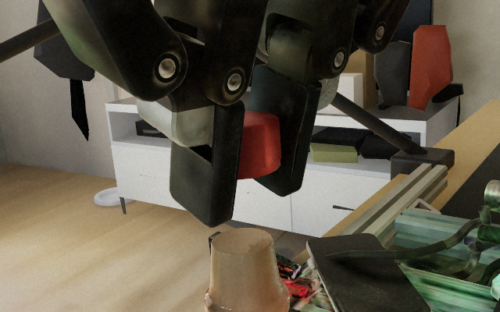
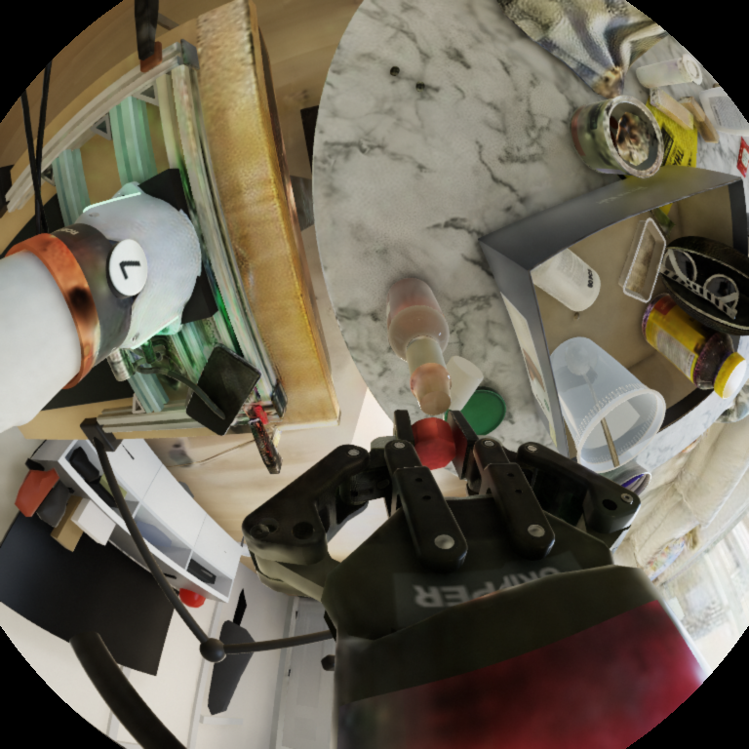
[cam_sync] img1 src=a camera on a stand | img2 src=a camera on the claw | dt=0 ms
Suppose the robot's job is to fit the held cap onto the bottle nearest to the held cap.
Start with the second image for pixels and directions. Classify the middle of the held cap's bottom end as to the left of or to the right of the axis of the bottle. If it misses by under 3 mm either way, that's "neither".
Left
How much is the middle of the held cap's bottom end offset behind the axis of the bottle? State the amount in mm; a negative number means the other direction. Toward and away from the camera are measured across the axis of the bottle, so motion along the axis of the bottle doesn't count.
3.0
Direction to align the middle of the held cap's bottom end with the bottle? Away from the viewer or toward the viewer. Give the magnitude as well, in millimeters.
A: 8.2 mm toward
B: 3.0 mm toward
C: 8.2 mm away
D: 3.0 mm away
B
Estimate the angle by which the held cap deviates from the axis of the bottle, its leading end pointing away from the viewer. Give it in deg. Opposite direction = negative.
0
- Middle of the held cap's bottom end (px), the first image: (239, 166)
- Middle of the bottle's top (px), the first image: (241, 240)
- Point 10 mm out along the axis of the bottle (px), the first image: (238, 208)
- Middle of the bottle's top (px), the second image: (435, 403)
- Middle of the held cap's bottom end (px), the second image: (428, 434)
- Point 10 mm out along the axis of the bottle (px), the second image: (438, 415)
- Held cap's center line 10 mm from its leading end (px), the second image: (431, 448)
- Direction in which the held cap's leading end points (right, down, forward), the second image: [0.01, -0.55, 0.84]
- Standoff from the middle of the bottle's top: 20.5 mm
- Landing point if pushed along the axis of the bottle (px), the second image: (424, 410)
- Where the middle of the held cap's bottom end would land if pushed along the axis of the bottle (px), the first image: (244, 229)
